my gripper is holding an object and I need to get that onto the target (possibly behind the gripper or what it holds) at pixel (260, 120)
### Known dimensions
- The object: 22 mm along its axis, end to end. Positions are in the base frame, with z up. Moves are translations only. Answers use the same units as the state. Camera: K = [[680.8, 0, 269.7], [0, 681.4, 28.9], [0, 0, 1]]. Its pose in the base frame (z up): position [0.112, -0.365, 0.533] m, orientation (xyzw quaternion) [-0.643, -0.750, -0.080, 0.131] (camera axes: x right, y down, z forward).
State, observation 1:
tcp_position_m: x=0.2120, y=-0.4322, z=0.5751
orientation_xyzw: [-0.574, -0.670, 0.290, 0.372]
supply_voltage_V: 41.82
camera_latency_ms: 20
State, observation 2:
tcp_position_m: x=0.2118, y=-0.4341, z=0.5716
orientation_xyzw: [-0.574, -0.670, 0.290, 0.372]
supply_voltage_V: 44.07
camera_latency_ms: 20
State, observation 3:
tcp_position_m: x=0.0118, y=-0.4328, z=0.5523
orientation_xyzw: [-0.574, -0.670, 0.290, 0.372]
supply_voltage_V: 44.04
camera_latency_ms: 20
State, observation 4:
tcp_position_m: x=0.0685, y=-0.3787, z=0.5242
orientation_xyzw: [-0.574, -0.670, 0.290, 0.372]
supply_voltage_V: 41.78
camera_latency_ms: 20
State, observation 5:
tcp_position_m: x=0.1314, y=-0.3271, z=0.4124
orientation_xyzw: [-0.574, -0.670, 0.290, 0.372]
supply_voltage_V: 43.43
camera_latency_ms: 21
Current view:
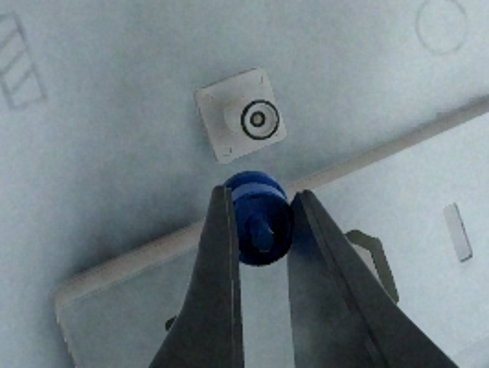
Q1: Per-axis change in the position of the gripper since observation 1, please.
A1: x=-0.0806, y=0.1051, z=-0.1627

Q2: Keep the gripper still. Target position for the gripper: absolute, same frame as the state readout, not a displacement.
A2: x=0.1314, y=-0.3271, z=0.4124
